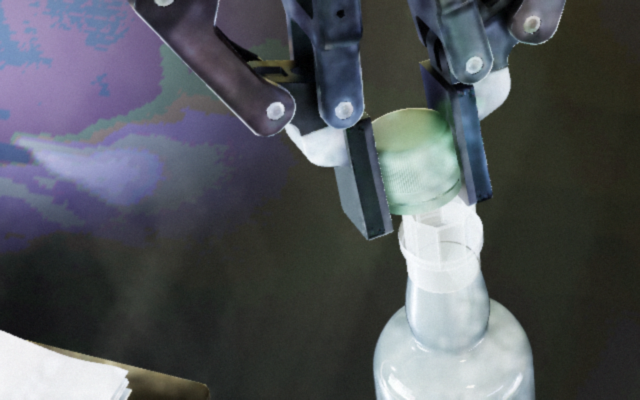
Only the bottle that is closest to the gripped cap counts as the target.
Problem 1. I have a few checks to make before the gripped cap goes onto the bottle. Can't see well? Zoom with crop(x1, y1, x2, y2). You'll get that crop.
crop(300, 110, 530, 340)
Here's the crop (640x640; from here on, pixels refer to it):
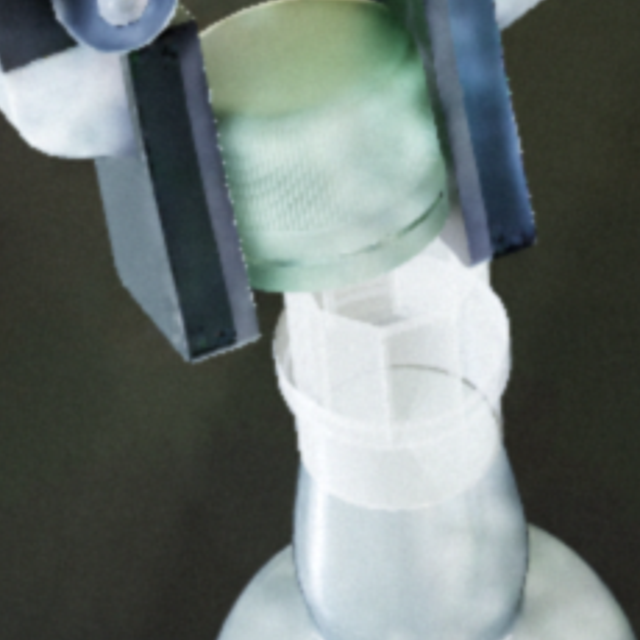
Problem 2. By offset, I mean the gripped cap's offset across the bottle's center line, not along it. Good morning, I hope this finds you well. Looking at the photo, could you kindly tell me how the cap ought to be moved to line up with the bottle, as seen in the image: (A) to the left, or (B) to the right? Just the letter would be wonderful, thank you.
B
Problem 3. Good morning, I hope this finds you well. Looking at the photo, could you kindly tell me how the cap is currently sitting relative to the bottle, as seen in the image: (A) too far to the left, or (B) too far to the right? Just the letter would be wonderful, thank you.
A
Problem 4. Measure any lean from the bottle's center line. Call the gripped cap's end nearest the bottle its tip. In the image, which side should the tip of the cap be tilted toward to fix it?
Left
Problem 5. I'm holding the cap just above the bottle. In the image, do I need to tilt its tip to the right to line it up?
No
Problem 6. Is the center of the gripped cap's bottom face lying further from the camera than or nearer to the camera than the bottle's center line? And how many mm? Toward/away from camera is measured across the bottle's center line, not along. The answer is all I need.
Nearer, 3 mm
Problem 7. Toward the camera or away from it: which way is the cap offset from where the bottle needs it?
Toward
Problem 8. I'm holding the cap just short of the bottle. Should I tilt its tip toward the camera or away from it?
Away from the camera.
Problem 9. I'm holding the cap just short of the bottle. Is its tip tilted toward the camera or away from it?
Toward the camera.
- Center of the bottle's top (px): (384, 264)
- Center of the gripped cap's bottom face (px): (327, 225)
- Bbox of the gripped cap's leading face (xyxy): [205, 158, 450, 294]
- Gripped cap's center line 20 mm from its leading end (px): (291, 55)
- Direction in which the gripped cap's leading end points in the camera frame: [0.20, 0.83, 0.51]
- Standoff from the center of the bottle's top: 10 mm
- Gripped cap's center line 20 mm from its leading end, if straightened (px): (313, 80)
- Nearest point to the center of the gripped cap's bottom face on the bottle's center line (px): (378, 196)
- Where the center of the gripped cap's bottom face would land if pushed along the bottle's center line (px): (334, 293)
